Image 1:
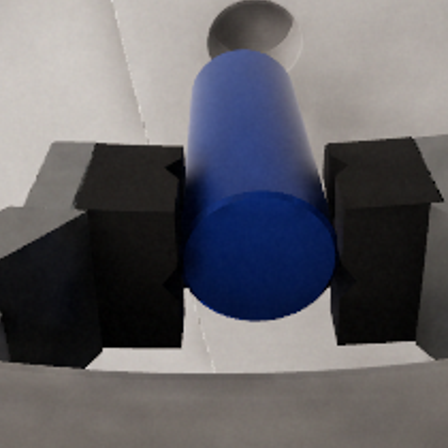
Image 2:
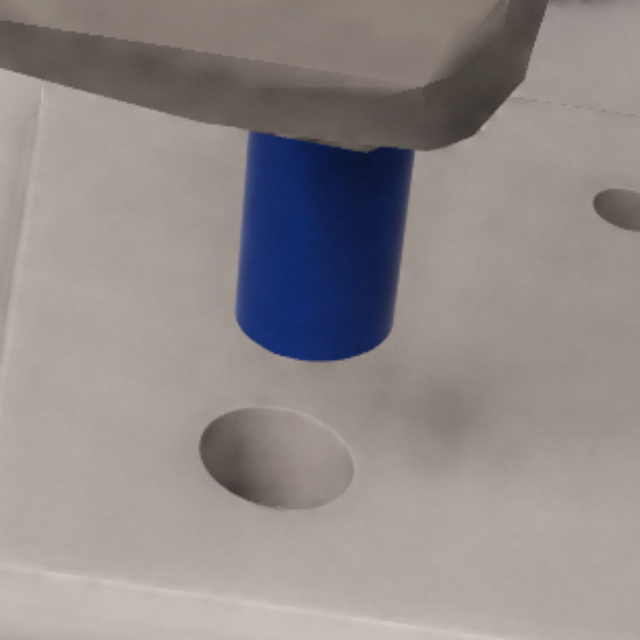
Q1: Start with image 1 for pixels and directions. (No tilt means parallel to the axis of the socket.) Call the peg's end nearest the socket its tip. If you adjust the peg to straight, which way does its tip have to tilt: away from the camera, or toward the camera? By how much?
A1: Toward the camera, 7 degrees
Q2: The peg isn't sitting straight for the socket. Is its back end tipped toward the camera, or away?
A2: Toward
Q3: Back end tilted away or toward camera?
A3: toward
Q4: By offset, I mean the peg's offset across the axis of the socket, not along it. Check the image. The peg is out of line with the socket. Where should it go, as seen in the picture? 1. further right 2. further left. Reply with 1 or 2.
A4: 1
